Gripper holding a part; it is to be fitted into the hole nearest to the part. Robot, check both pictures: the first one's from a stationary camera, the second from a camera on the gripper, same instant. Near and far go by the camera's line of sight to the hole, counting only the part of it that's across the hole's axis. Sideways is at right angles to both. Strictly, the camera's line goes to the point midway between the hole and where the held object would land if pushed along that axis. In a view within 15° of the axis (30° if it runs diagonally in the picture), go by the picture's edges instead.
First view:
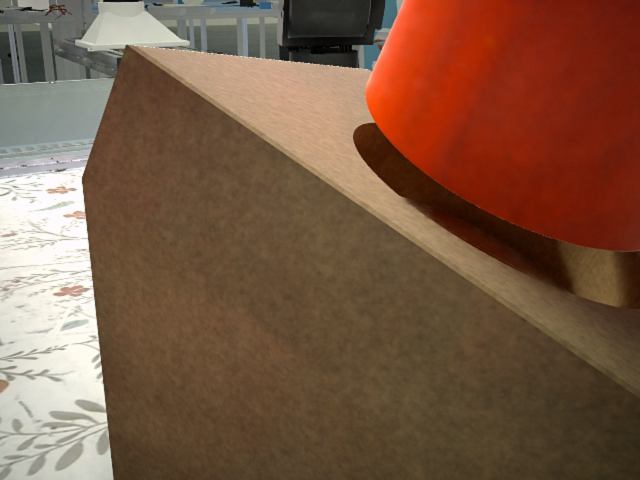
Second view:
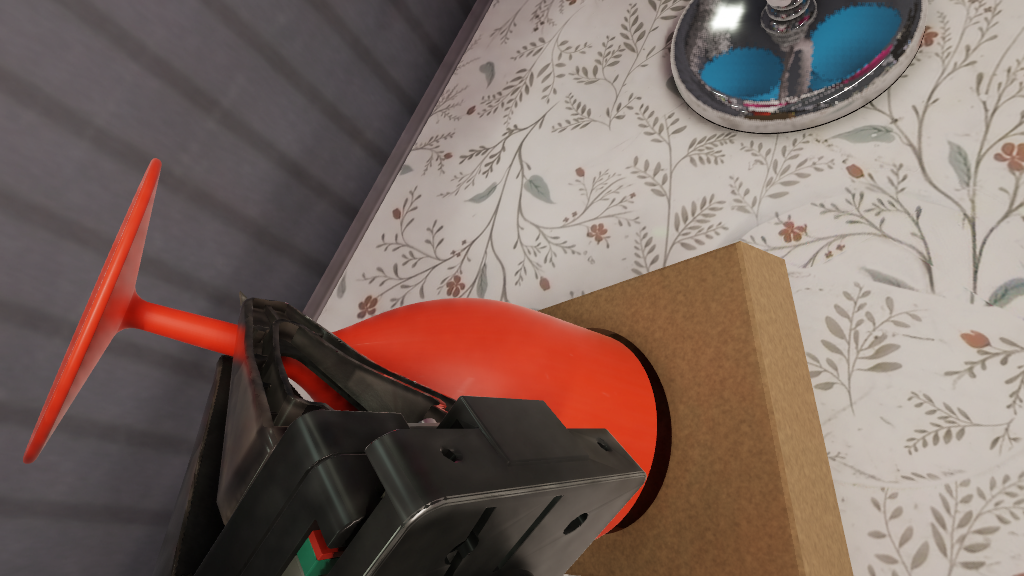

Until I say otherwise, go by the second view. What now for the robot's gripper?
Tilt the part's back end 11° down in the image and 2° toward the camera, pivoting on its leading end. Shift the part 2.4 mm up in the image and 5.5 mm away from the camera. Then guide it straight in.
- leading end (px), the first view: [519, 147]
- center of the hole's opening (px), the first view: [506, 204]
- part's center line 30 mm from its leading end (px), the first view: [579, 36]
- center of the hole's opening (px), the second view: [585, 427]
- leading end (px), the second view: [573, 433]
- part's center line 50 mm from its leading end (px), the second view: [474, 407]
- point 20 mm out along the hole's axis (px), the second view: [552, 427]
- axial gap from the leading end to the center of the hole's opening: 13.4 mm
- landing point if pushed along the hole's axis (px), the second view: [595, 433]
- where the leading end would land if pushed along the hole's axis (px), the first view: [492, 192]
